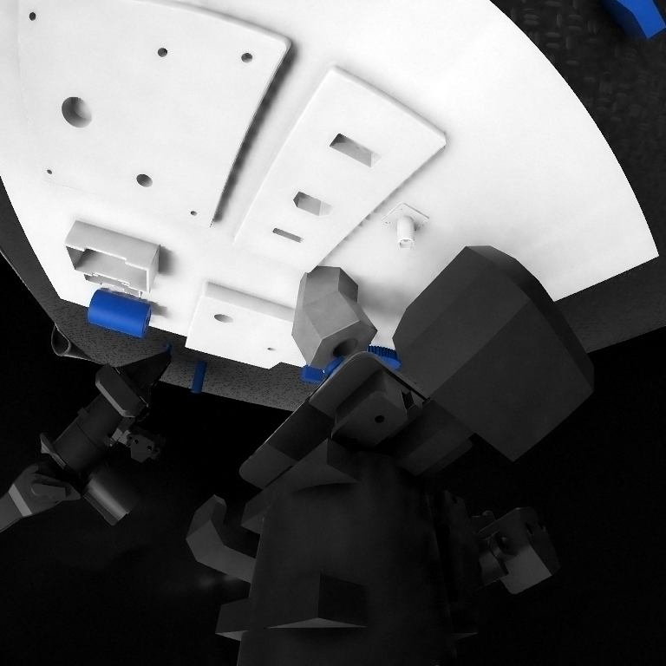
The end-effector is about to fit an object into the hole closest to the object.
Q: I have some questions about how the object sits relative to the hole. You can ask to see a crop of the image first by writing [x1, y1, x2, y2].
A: [280, 300, 380, 400]
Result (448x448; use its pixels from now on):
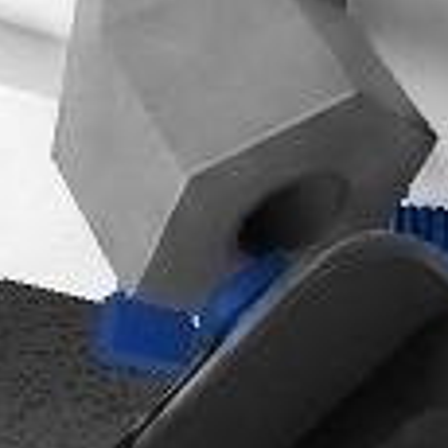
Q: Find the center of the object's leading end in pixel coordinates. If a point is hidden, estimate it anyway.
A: (240, 285)
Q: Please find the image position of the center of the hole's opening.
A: (288, 218)
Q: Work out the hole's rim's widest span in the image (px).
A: 116 px
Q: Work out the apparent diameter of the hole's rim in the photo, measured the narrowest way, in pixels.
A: 55 px
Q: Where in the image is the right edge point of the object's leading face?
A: (284, 249)
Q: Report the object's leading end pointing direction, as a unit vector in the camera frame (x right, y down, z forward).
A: [-0.62, -0.73, 0.28]
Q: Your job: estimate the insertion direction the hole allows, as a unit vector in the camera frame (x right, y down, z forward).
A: [-0.46, -0.71, 0.53]
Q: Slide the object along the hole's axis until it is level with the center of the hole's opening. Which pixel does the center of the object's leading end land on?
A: (215, 244)
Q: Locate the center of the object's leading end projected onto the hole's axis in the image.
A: (314, 258)
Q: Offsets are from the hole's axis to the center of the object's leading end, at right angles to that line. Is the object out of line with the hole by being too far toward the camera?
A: Yes
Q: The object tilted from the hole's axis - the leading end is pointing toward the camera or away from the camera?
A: toward
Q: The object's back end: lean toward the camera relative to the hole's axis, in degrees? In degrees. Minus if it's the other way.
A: -15
